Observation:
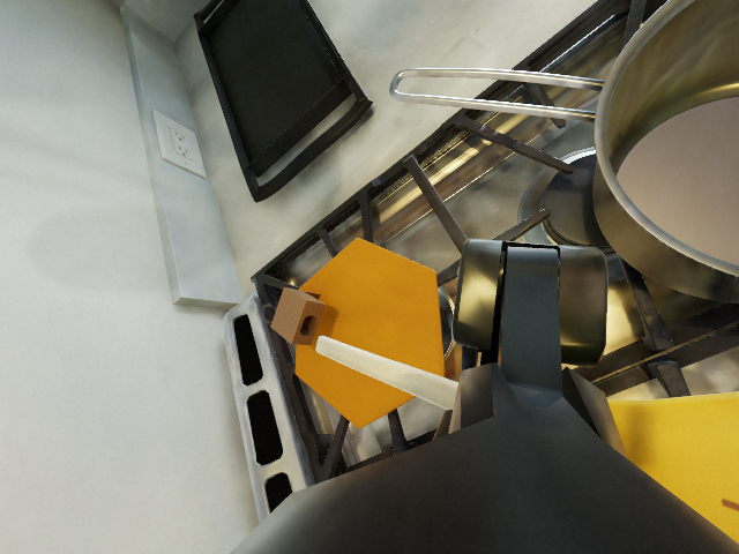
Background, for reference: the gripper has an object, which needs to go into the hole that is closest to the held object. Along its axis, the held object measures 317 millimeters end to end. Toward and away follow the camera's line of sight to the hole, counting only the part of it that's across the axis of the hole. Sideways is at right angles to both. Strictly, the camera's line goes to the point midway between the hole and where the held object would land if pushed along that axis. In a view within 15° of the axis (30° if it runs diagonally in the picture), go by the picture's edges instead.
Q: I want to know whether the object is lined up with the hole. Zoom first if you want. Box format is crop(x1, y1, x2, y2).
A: crop(260, 300, 380, 420)
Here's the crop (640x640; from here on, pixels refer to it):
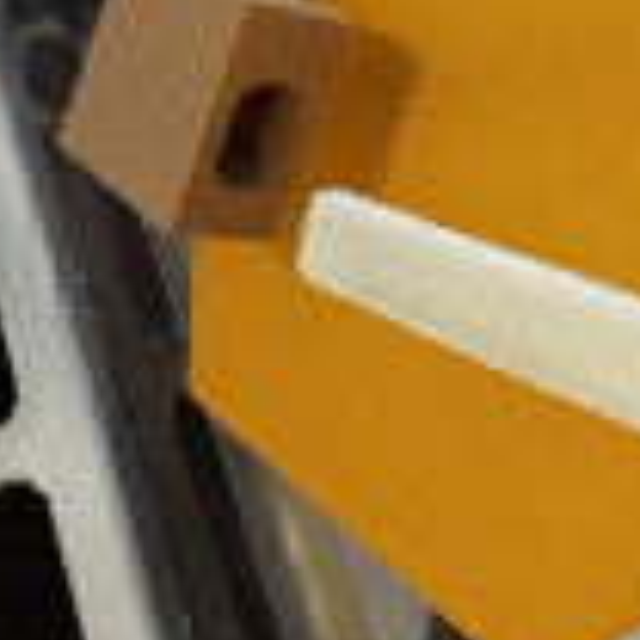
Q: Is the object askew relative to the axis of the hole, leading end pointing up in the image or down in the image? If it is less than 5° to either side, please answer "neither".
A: down
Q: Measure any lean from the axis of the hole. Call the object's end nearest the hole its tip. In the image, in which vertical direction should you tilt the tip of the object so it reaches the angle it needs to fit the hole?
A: Up
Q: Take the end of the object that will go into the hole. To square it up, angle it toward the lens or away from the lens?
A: Toward the lens
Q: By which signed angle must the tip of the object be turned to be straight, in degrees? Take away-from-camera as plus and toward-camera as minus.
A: -11°
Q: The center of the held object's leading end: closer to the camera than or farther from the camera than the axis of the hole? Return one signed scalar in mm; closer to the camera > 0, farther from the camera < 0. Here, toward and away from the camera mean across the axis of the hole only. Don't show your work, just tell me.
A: 0.6
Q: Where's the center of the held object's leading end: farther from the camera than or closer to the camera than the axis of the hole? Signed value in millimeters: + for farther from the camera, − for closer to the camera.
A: -0.6
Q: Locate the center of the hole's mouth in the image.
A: (258, 136)
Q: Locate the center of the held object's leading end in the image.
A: (317, 232)
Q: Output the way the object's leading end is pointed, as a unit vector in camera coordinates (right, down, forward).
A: [-0.63, -0.04, 0.78]
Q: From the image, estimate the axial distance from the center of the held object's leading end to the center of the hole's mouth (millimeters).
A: 27.5 mm
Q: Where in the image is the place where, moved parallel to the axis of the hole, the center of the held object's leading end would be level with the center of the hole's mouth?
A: (231, 168)
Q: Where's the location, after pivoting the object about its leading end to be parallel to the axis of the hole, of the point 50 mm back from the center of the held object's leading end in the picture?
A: (508, 373)
